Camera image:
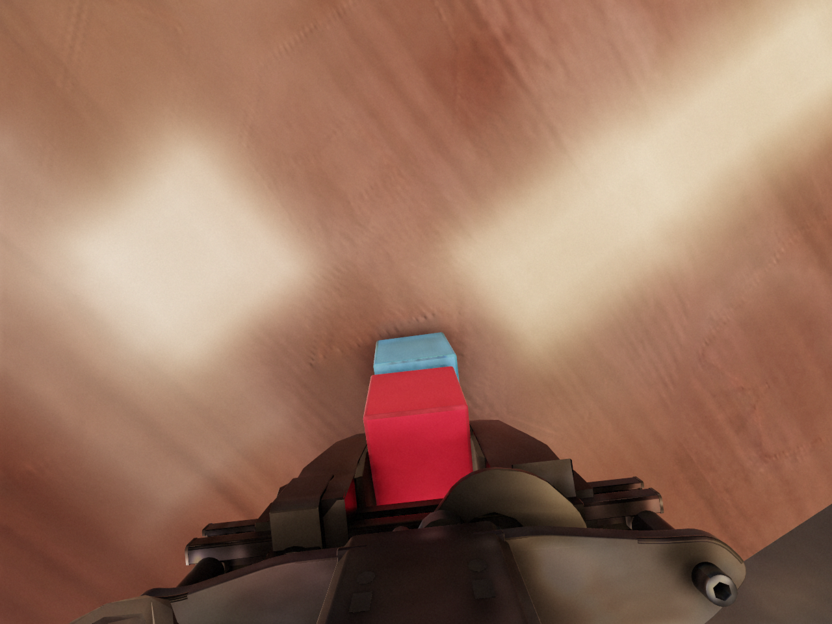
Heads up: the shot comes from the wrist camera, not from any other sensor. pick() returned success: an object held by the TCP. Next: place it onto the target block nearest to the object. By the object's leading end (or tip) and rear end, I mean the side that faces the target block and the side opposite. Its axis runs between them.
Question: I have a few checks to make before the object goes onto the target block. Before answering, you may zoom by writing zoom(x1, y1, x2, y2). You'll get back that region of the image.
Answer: zoom(260, 274, 610, 624)
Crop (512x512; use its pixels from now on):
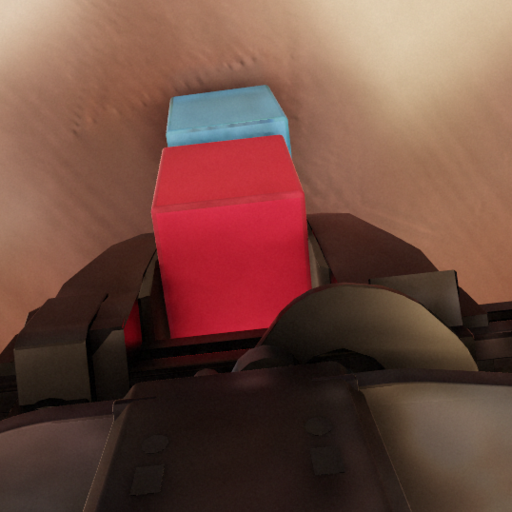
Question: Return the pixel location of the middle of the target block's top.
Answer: (242, 238)
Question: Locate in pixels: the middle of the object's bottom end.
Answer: (236, 255)
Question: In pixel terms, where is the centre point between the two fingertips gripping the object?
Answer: (238, 271)
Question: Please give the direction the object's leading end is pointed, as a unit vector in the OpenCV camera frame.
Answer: [-0.03, -0.24, 0.97]
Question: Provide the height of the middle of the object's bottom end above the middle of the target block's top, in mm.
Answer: 1.5
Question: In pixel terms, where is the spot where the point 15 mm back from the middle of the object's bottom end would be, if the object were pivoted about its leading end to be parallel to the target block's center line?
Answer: (241, 294)
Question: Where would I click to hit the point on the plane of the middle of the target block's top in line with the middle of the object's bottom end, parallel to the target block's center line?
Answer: (235, 252)
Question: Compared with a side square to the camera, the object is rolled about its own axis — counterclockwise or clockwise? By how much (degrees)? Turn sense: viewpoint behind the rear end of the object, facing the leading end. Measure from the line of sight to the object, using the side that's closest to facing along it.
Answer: 2° counterclockwise
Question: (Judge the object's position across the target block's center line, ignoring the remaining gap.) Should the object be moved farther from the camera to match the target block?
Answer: No
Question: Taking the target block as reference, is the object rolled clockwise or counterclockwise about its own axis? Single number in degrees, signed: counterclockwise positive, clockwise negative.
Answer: -1
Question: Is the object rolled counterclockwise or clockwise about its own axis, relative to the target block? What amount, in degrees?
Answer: 1° clockwise
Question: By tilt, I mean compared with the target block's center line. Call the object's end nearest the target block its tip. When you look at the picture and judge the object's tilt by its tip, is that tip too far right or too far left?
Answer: The tip is too far right.
